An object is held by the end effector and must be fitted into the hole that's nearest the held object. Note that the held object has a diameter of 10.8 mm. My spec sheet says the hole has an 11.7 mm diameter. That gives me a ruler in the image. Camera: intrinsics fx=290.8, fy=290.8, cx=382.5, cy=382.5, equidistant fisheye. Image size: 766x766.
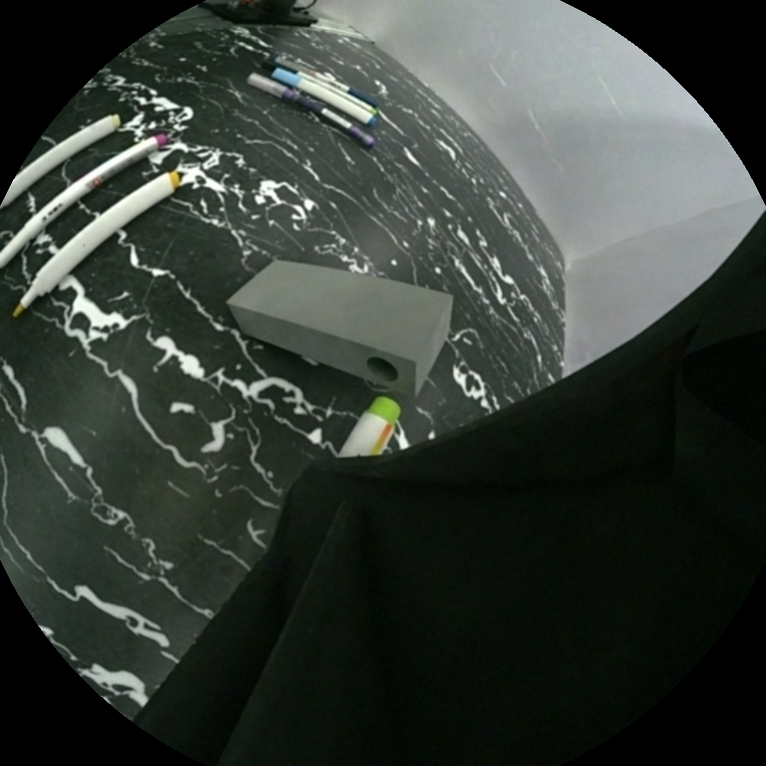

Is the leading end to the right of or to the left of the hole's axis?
right
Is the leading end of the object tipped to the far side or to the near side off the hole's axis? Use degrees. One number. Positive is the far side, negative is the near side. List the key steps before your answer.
Leading end at (388, 405)
10 mm back along its center line: (373, 430)
If it were straight, that would be at (373, 430)
The difference has a component of 0.1 px to the near side
At about 1.17 px/mm, that's 0.1 / 1.17 = 0.1 mm
Its tail end leans asin(0.1 / 10) = 1° that way, so its leading end points to the far side
Final answer: +1
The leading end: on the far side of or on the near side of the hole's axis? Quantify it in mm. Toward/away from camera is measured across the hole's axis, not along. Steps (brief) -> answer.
Leading end at (388, 405), hole at (382, 369)
Gap along the axis ≈ 9.5 mm
Pushed straight in, it lands at (400, 383)
Its miss has a component of 2.0 px to the far side
Scale that way ≈ 1.58 px/mm
Offset = 2.0 / 1.58 = 1.3 mm
Final answer: 1.3 mm to the far side
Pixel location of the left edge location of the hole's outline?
(367, 360)
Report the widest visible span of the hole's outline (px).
35
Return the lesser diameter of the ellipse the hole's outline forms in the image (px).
19
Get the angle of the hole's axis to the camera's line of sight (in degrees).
58
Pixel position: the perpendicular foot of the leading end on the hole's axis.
(368, 391)
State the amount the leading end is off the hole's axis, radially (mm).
7.7
